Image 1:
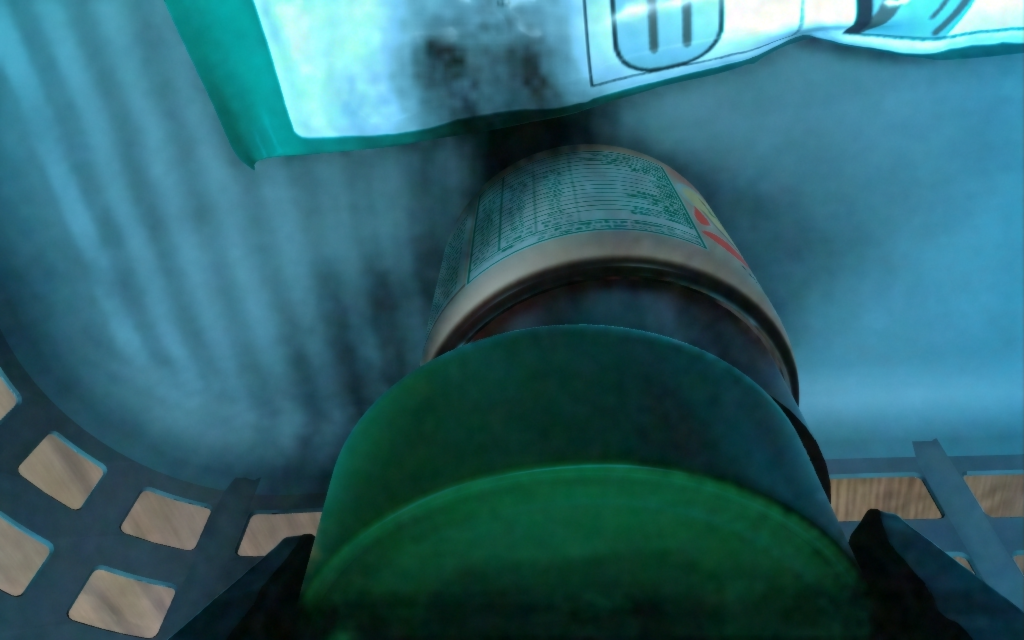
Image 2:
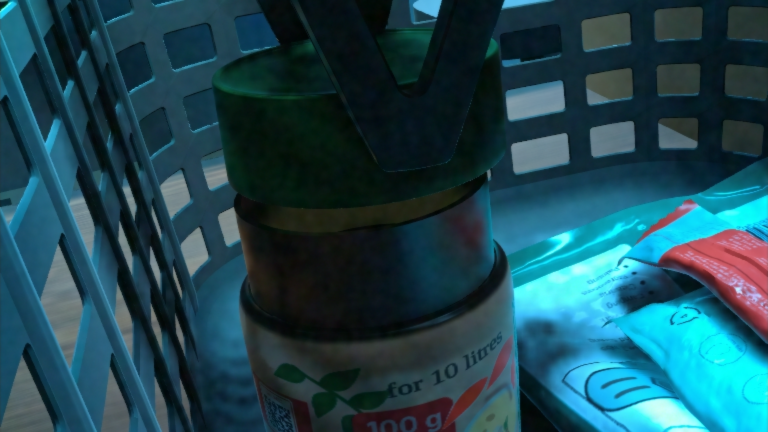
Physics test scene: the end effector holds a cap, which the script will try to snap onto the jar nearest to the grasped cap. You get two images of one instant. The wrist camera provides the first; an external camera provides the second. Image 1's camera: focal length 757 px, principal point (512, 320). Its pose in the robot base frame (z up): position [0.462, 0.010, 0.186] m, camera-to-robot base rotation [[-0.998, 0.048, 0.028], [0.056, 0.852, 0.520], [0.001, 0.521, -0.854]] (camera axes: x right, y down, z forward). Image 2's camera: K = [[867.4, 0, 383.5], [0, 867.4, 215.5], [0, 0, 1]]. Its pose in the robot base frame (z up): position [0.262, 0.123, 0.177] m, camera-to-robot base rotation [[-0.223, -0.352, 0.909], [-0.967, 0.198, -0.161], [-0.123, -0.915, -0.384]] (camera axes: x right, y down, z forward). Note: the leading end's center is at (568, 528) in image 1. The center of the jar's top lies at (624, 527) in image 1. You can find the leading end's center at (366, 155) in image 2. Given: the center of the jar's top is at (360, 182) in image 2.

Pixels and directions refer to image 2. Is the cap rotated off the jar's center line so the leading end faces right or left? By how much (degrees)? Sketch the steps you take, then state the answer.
Leading end at (366, 155)
10 mm back along its center line: (361, 115)
If it were straight, that would be at (361, 115)
The difference has a component of 0.6 px right
At about 4.24 px/mm, that's 0.6 / 4.24 = 0.1 mm
Its tail end leans asin(0.1 / 10) = 1° that way, so its leading end points left
=> Left, 1°

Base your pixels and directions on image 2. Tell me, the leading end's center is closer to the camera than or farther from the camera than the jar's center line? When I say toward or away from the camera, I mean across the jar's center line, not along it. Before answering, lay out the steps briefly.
Image 2: leading end at (366, 155), jar at (360, 182)
Image 1: leading end at (568, 528), jar at (624, 527)
Let g be the gap along the axis, d the offset away from image 2's camera, and s the offset to the right in image 2
s ≈ 2.4 mm
In image 2 it looks 6.1 mm out along the axis: 0.94 g + 0.34 d = 6.1
In image 1 it looks -7.7 mm across the axis (right is positive): -0.96 d + 0.29 s = -7.7
Solving: g = 3.3 mm, d = 8.7 mm
=> Farther
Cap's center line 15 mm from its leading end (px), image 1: (575, 619)
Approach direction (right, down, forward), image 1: [0.00, -0.52, 0.85]
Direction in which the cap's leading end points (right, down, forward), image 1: [0.00, -0.51, 0.86]
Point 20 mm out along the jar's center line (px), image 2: (348, 99)
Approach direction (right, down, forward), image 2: [0.12, 0.92, 0.38]
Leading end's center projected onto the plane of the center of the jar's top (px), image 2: (368, 168)
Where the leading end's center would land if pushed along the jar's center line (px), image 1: (567, 511)

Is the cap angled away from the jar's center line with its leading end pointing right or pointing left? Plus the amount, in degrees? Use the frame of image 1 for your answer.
0°
